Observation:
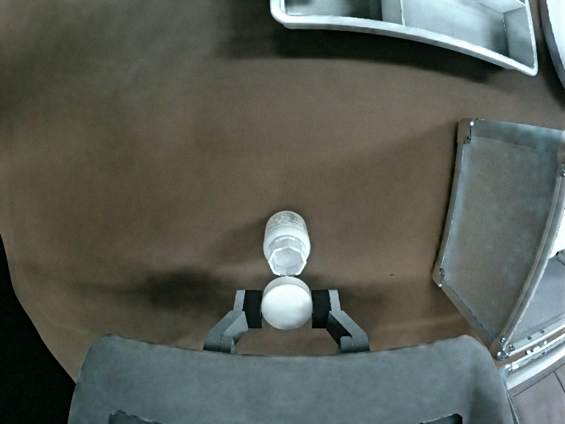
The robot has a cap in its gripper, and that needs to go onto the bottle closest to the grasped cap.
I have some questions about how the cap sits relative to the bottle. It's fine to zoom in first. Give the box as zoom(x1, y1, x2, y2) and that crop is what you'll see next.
zoom(230, 230, 360, 360)
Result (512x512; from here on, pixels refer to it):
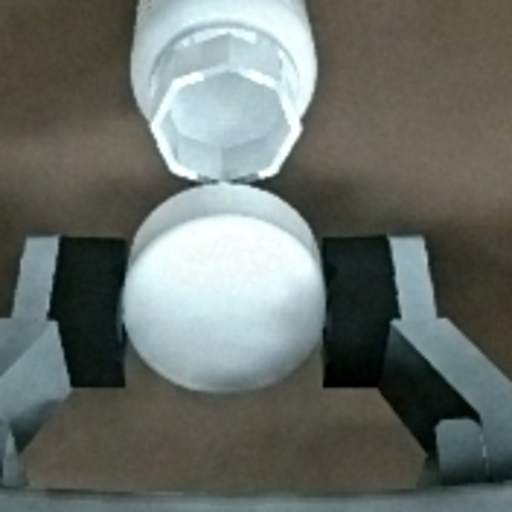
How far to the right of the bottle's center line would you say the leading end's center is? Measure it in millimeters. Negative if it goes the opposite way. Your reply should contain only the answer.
-1.0
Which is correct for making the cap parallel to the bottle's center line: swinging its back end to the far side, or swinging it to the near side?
Far side
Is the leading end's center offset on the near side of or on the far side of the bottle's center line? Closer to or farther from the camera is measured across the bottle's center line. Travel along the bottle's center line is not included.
Far side
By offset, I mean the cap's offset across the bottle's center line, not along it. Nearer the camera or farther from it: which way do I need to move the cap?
Nearer the camera.
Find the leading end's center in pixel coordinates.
[224, 270]
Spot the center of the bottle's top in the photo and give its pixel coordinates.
[226, 128]
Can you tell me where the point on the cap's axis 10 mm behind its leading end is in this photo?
[224, 298]
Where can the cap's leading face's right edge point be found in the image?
[319, 266]
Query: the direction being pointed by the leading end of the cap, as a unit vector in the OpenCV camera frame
[0.01, -0.11, 0.99]
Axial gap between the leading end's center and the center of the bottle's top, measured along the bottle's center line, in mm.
17.1 mm
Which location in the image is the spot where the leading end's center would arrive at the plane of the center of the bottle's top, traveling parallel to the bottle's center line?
[222, 207]
